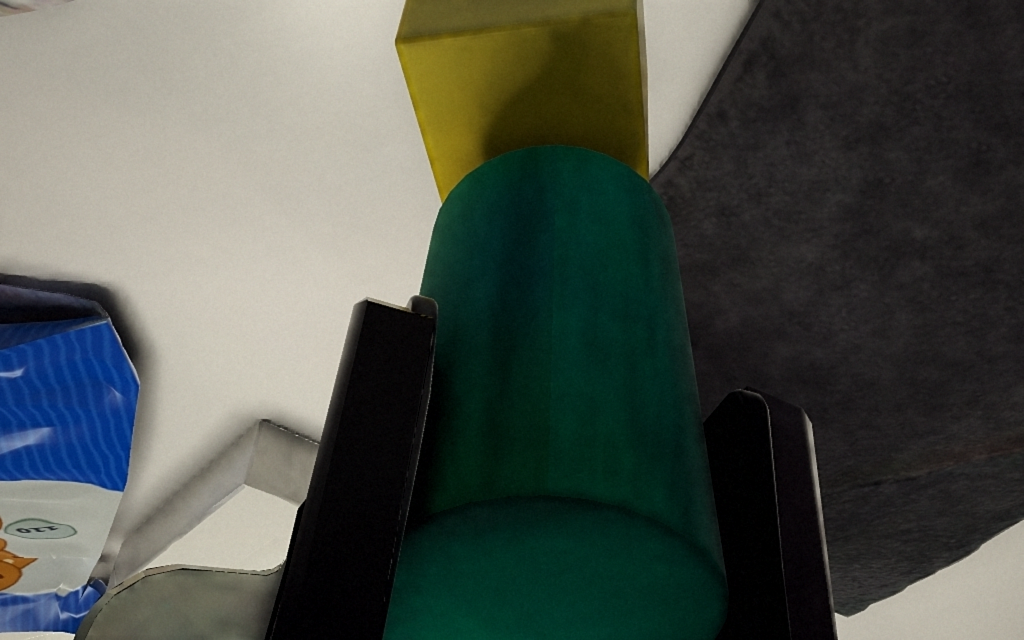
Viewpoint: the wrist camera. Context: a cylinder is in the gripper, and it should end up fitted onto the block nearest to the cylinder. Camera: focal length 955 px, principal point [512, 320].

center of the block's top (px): [529, 123]
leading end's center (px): [552, 246]
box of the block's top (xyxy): [392, 11, 647, 213]
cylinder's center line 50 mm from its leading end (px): [546, 574]
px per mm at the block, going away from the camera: 6.1
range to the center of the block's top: 12.7 cm
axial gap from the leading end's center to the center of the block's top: 14 mm
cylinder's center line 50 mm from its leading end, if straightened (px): [542, 626]
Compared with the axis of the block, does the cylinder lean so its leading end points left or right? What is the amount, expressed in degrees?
0 degrees
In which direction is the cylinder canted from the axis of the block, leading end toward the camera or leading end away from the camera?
away
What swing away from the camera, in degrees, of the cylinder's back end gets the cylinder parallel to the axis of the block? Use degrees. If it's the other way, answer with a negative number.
11
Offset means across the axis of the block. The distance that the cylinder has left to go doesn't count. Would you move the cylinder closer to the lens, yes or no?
Yes
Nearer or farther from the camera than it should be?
farther
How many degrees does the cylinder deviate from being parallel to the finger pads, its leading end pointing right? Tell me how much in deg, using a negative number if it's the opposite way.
1
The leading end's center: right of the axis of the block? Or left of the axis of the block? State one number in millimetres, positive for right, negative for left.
4
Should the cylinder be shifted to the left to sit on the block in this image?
Yes
